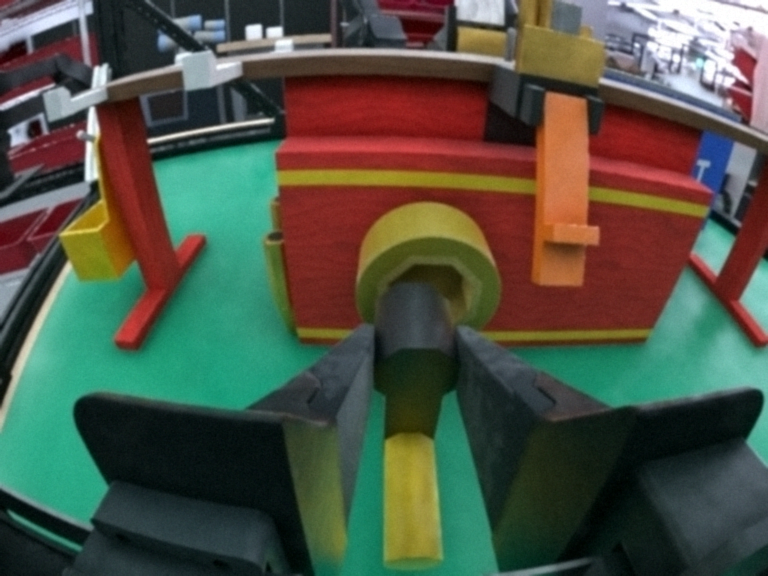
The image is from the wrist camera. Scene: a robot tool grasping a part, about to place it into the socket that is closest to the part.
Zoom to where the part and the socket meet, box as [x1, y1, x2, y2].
[210, 126, 660, 576]
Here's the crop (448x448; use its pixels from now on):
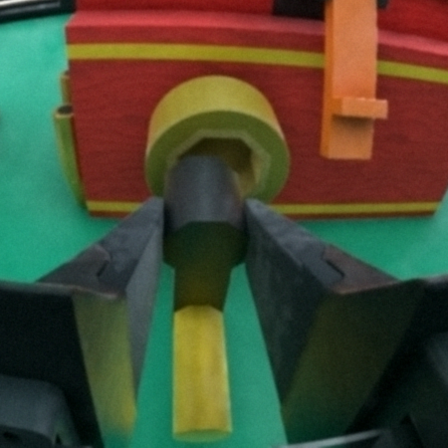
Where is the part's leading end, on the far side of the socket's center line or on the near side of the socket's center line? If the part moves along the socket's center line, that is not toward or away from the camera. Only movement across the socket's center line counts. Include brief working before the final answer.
Leading end at (200, 184), socket at (218, 173)
Gap along the axis ≈ 7.0 mm
Pushed straight in, it lands at (199, 170)
Its miss has a component of 4.2 px to the near side
Scale that way ≈ 2.41 px/mm
Offset = 4.2 / 2.41 = 1.7 mm
Answer: near side
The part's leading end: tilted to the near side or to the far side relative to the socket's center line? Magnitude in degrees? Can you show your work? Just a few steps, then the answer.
Leading end at (200, 184)
50 mm back along its center line: (211, 330)
If it were straight, that would be at (208, 333)
The difference has a component of 2.6 px to the near side
At about 2.05 px/mm, that's 2.6 / 2.05 = 1.3 mm
Its rear end leans asin(1.3 / 50) = 1° that way, so its leading end points to the far side
Answer: far side, 1 degree
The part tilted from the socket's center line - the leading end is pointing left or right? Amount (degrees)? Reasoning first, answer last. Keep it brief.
Leading end at (200, 184)
50 mm back along its center line: (211, 330)
If it were straight, that would be at (208, 333)
The difference has a component of 2.8 px right
At about 4.61 px/mm, that's 2.8 / 4.61 = 0.6 mm
Its rear end leans asin(0.6 / 50) = 1° that way, so its leading end points left
Answer: left, 1 degree
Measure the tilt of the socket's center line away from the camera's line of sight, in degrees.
39 degrees
